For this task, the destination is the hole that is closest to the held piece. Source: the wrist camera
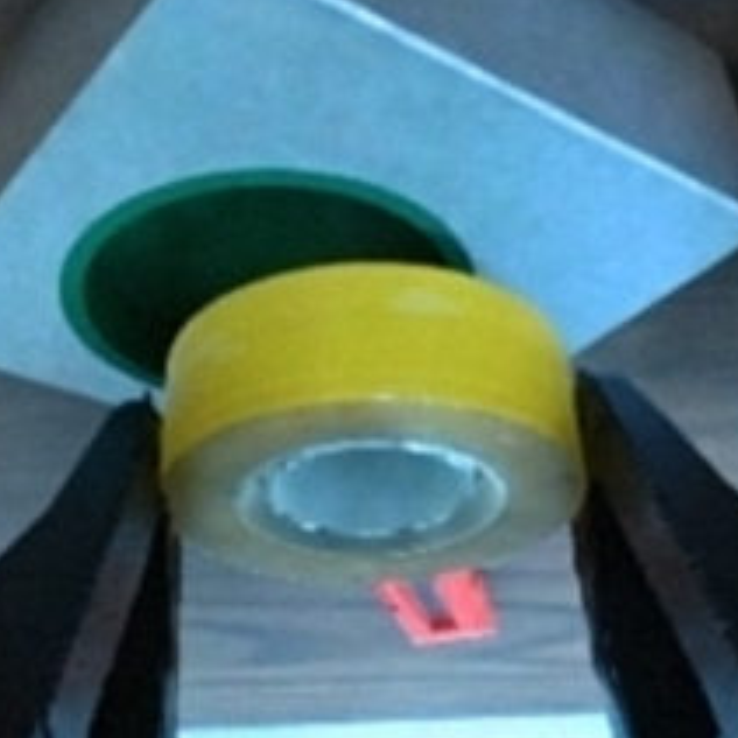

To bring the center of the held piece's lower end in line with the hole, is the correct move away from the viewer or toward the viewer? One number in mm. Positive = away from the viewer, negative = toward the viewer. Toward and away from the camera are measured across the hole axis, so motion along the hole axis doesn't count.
6

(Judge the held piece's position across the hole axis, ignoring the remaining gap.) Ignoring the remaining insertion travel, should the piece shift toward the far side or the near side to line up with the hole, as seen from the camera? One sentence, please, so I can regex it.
It should shift toward the far side.

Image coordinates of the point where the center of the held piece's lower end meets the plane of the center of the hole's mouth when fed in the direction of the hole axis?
(360, 277)

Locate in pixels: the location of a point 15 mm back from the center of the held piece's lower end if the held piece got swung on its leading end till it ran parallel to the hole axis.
(372, 473)

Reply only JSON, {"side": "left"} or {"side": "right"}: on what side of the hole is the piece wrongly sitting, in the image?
{"side": "right"}

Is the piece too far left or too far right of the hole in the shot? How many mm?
Right, 14 mm

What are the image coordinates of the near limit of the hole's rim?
(260, 183)

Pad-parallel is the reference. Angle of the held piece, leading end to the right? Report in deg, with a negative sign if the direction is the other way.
0

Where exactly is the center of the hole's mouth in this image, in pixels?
(269, 302)

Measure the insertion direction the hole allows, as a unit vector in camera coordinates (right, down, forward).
[-0.02, -0.76, 0.64]

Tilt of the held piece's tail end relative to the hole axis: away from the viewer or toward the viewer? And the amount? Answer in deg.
away, 1°

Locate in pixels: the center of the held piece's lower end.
(366, 374)
